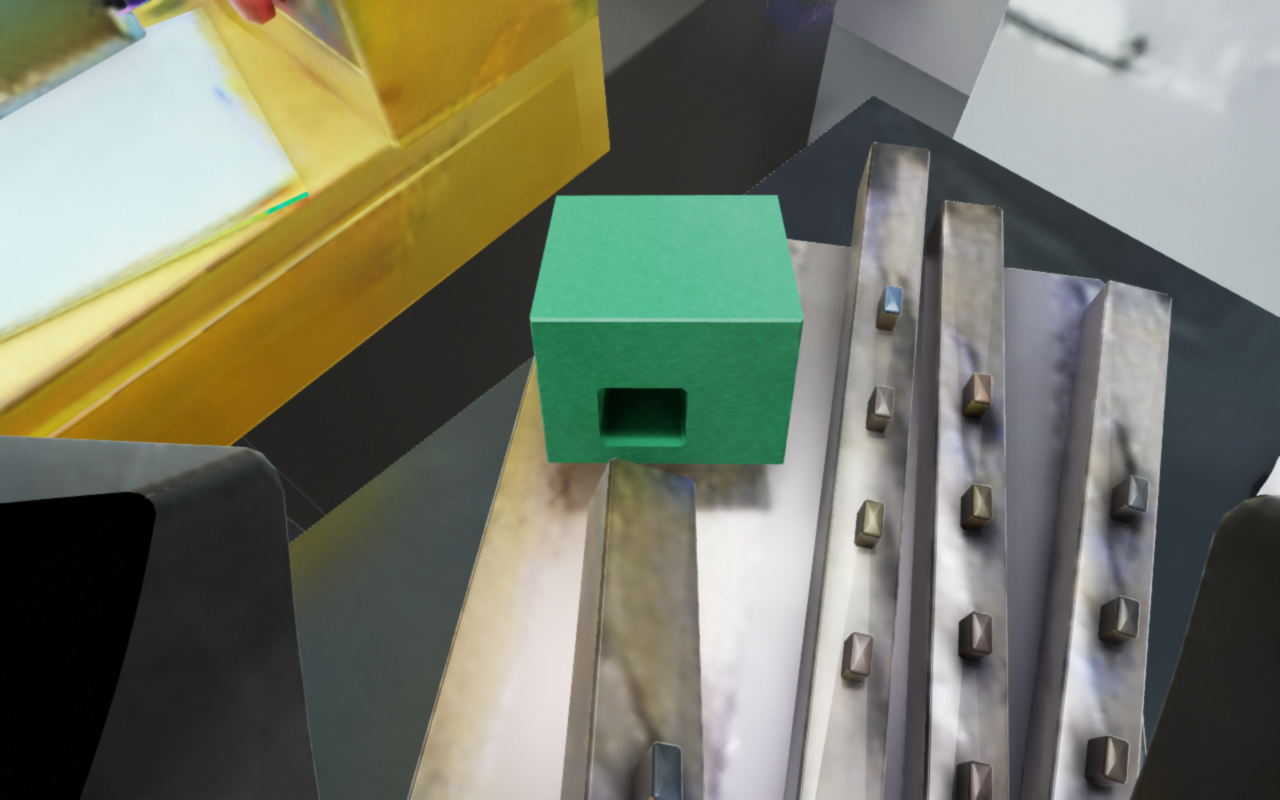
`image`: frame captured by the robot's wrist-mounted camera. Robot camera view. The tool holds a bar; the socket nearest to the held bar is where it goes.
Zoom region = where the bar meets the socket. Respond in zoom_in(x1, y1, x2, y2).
zoom_in(400, 240, 930, 770)
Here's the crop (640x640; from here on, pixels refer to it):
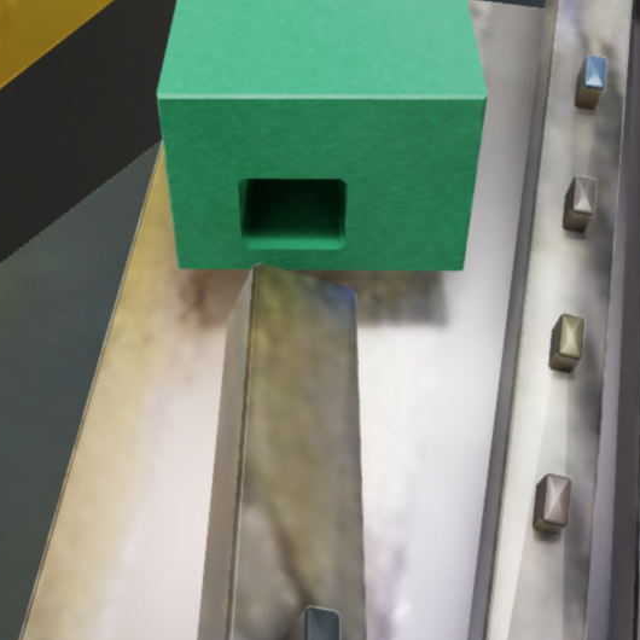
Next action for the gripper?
Twist the bar 20 degrees anticlockwise, as seen from its rear end. Shift the bar 4.4 mm toward the viewer. Then push it straight in.
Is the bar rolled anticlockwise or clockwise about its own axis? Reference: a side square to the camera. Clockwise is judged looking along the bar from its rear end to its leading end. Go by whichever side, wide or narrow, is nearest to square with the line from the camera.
Clockwise
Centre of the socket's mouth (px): (293, 215)
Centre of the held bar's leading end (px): (291, 301)
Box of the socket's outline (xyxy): [237, 178, 347, 249]
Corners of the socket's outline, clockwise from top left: (237, 178), (347, 179), (345, 249), (242, 248)
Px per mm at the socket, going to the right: 5.6
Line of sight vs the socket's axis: 42 degrees
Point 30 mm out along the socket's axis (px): (288, 343)
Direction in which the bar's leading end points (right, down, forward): [0.03, -0.67, 0.75]
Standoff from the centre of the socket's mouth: 17.0 mm
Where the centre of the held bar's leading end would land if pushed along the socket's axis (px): (293, 232)
